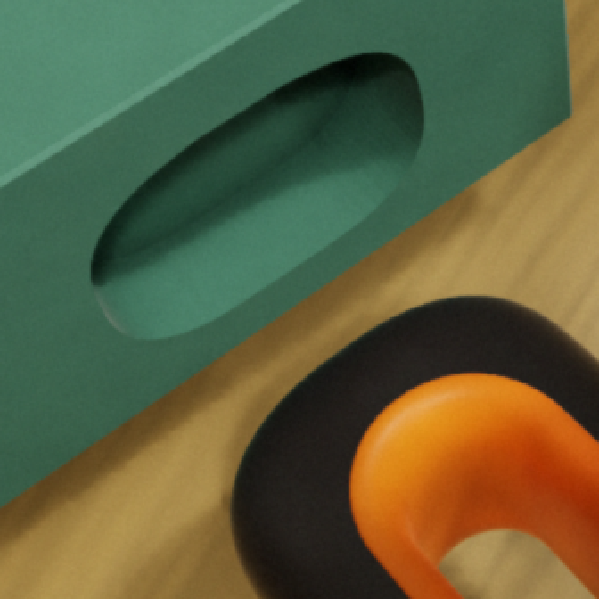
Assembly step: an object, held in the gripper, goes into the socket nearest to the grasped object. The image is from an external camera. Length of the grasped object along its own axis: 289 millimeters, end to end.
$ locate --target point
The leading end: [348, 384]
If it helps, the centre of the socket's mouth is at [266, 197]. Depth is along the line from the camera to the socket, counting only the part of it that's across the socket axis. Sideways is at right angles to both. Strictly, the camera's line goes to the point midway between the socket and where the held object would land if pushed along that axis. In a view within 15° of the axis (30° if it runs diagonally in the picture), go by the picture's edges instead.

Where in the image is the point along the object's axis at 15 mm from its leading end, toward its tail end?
[444, 495]
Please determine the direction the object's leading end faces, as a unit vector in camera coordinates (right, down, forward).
[-0.58, -0.57, 0.59]
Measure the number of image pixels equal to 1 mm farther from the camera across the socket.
6.0
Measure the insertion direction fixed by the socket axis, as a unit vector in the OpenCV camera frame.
[-0.57, -0.59, 0.58]
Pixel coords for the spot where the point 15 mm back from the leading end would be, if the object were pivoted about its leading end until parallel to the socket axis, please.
[443, 497]
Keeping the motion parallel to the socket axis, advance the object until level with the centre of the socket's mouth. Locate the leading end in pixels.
[258, 276]
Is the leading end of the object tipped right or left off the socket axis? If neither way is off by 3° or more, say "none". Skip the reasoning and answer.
none
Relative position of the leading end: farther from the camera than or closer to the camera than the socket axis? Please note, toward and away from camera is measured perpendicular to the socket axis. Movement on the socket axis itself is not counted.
farther
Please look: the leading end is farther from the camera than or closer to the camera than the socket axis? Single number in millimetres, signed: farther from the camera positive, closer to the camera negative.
9.7
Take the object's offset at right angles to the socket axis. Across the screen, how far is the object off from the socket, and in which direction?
5.7 mm to the left
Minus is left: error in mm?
-5.7 mm
